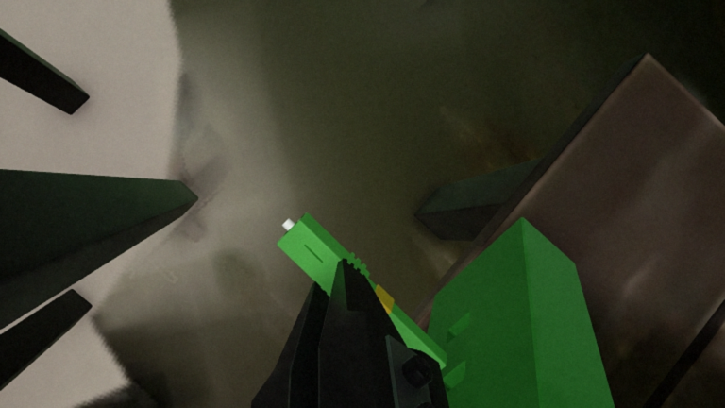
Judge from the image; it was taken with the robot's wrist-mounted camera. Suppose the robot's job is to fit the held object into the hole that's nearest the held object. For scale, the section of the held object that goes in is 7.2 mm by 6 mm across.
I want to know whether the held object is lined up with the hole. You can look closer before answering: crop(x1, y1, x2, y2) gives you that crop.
crop(380, 308, 480, 408)
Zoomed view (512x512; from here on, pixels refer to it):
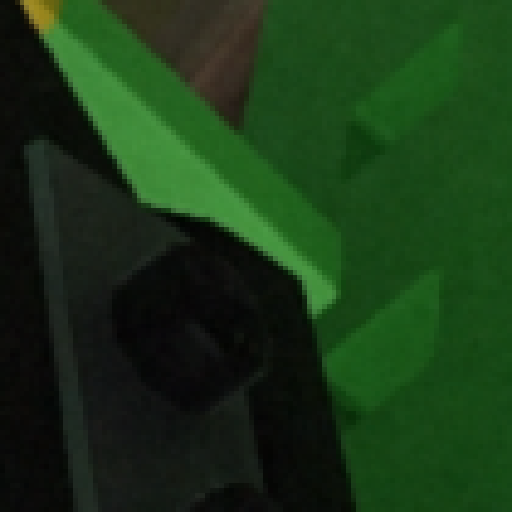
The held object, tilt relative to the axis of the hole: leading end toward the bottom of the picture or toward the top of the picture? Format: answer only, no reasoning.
Down
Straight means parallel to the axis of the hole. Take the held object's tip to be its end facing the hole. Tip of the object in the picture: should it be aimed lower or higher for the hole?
higher
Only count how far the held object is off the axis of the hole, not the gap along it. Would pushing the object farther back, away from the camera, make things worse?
Yes
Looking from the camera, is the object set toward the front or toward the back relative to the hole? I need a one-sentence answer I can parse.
It is set toward the back.
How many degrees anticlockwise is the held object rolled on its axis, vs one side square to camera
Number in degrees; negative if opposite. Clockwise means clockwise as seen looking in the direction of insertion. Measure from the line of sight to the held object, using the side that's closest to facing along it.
-23
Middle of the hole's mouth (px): (370, 363)
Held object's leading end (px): (292, 309)
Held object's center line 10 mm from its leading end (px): (145, 168)
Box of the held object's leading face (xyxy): [235, 234, 348, 386]
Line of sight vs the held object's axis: 70 degrees
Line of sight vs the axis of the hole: 69 degrees
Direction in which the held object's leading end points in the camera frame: [0.71, 0.70, 0.07]
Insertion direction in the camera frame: [0.75, 0.66, 0.07]
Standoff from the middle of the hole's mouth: 3.9 mm
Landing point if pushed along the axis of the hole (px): (352, 360)
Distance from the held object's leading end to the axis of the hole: 2.2 mm
